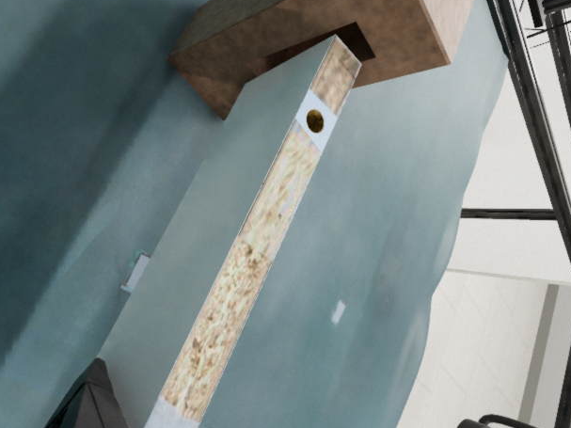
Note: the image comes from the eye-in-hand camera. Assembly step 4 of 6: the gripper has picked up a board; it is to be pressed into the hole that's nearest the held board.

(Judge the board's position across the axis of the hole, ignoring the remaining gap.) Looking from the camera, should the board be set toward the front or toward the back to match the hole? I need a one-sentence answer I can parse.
It should be set toward the front.
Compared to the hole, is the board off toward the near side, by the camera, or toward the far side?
Toward the far side, 1.9 mm.
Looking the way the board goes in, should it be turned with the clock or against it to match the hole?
With it
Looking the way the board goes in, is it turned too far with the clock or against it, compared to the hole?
Against it
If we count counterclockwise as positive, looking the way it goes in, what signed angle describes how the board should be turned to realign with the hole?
-9°
